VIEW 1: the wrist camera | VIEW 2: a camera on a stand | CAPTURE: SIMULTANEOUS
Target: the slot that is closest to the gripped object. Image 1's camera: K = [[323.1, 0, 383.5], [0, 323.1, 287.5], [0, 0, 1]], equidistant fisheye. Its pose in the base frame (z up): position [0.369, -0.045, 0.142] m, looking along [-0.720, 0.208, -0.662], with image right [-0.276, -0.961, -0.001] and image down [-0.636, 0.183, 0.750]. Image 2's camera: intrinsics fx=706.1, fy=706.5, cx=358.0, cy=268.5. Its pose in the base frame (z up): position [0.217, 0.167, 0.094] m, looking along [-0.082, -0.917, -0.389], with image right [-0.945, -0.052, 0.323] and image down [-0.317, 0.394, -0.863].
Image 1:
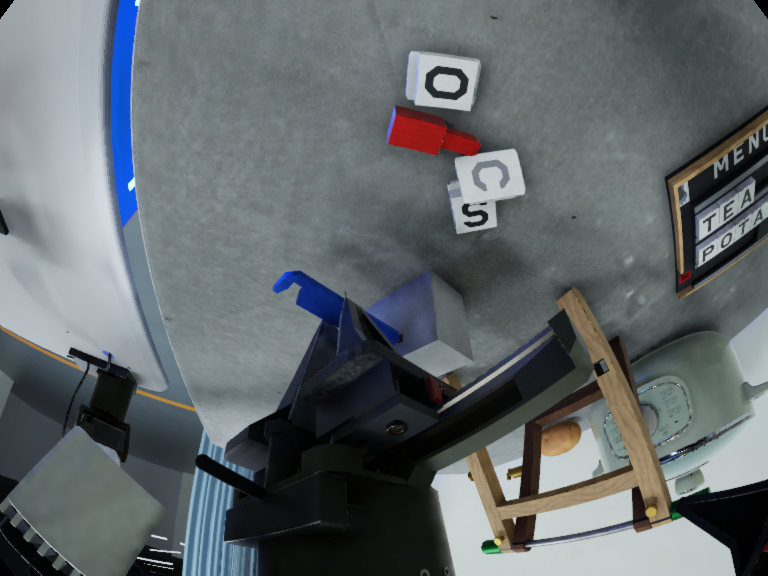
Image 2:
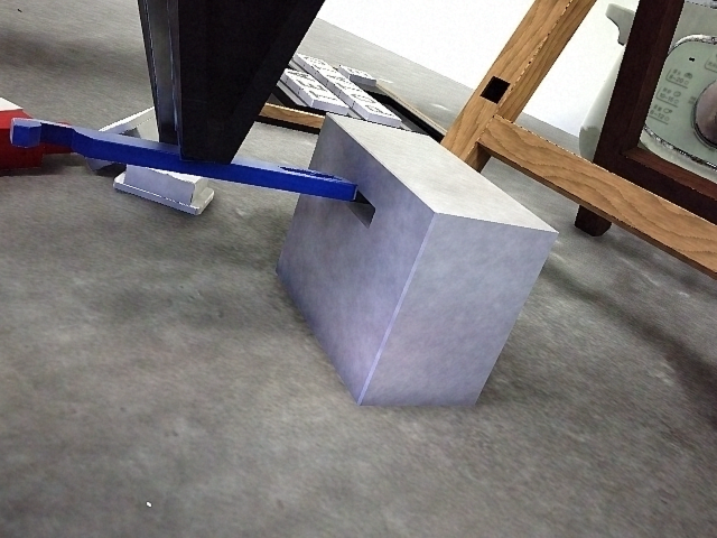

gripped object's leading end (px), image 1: [392, 342]
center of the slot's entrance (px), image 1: [391, 342]
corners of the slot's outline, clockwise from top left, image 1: [381, 343], [402, 333], [403, 341], [381, 351]
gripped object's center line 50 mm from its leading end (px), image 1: [325, 304]
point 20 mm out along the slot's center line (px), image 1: [367, 329]
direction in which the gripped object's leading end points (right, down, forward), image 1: [0.69, 0.48, 0.54]
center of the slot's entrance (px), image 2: [357, 203]
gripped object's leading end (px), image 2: [347, 188]
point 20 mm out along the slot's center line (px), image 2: [285, 192]
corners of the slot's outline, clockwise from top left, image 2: [347, 179], [376, 208], [368, 229], [340, 199]
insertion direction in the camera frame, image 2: [0.86, 0.09, 0.50]
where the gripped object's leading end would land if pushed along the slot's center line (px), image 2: [356, 189]
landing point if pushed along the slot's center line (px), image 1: [395, 344]
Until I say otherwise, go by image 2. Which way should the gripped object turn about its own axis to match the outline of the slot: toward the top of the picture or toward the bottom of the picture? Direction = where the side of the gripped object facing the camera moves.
down
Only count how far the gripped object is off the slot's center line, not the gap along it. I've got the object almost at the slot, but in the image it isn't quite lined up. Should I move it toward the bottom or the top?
bottom
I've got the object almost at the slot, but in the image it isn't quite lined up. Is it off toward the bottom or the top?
top
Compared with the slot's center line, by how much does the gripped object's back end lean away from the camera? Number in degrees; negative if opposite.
1
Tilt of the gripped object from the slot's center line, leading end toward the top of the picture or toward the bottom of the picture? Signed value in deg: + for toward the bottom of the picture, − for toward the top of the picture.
0
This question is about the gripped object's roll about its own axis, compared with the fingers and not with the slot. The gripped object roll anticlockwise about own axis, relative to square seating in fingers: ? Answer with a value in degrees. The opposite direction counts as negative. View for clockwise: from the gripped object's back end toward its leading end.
-2
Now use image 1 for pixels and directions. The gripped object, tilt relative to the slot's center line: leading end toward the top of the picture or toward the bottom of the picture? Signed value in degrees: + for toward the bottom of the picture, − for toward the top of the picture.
0
